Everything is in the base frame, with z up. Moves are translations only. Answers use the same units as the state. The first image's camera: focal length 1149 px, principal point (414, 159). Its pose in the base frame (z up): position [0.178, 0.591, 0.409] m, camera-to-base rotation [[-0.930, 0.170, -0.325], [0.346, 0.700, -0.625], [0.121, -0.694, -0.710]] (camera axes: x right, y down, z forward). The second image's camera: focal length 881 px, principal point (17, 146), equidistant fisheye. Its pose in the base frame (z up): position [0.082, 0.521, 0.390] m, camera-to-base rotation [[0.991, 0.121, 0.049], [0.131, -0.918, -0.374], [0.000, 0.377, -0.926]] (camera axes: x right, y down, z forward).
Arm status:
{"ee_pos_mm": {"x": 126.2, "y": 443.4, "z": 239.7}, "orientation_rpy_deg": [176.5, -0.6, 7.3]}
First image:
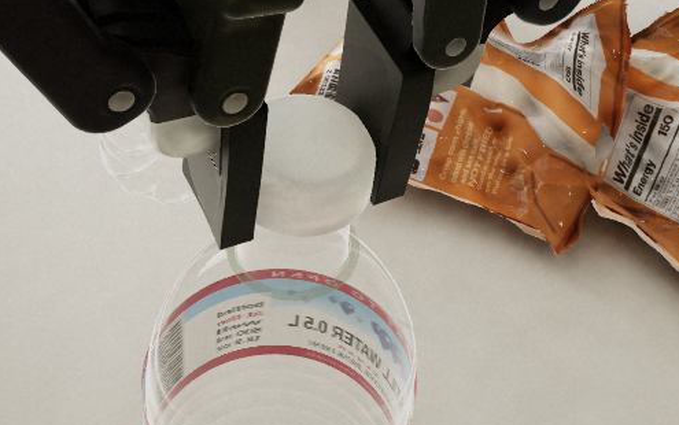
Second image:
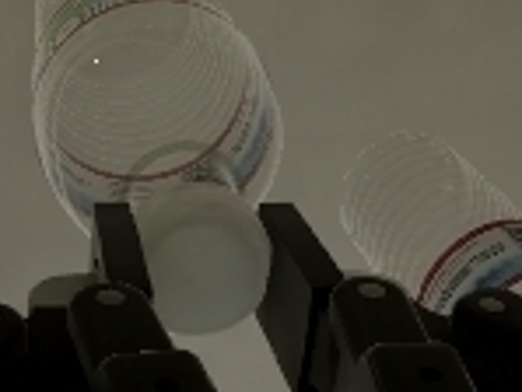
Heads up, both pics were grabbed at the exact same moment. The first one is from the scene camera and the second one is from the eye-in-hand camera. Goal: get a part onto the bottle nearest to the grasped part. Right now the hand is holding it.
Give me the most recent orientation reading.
[176.5, -0.6, 7.3]
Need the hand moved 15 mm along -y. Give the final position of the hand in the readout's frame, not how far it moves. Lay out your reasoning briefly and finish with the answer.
Now at {"x": 126.2, "y": 443.4, "z": 239.7}
Move by {"x": 0.0, "y": -15.0, "z": 0.0}
x: 126.2 + 0.0 = 126.2
y: 443.4 - 15.0 = 428.4
z: 239.7 + 0.0 = 239.7
Final answer: {"x": 126.2, "y": 428.4, "z": 239.7}
